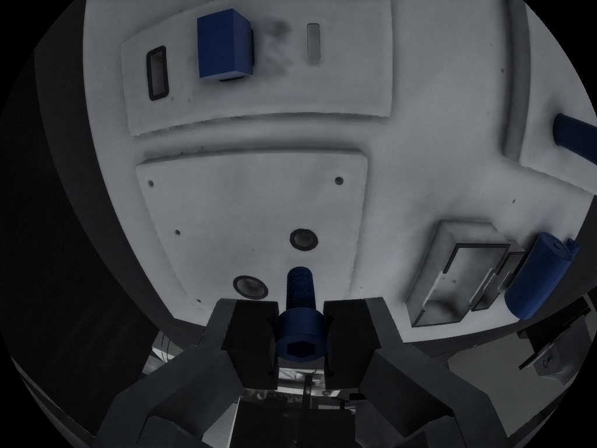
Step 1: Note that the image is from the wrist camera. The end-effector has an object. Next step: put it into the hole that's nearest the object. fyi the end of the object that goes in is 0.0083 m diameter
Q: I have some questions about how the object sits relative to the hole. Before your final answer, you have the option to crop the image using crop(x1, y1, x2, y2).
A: crop(220, 190, 430, 400)
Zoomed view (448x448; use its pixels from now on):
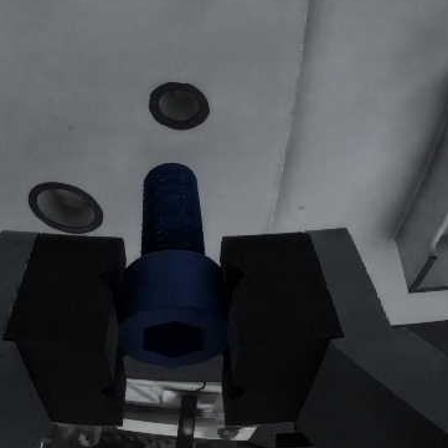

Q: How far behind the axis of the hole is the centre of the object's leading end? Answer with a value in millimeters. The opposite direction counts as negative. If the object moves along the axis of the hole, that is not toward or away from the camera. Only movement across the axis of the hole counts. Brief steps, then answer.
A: Leading end at (170, 182), hole at (178, 107)
Gap along the axis ≈ 28.8 mm
Pushed straight in, it lands at (186, 78)
Its miss has a component of 29.4 px toward the viewer
Scale that way ≈ 3.93 px/mm
Offset = 29.4 / 3.93 = 7.5 mm
Final answer: -7.5

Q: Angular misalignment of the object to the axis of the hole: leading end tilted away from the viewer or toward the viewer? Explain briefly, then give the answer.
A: If it were straight, the object would be seen about 47° from end-on
It's seen about 37° from end-on
Its rear end leans 47 - 37 = 10° toward the viewer, so its leading end points away from the viewer
Final answer: away

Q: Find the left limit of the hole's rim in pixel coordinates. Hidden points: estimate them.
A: (158, 103)

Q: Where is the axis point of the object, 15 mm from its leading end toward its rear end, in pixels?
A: (171, 251)

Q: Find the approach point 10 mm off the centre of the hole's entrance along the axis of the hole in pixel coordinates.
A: (173, 137)

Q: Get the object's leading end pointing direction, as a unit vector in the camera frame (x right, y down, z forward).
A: [-0.01, -0.40, 0.91]
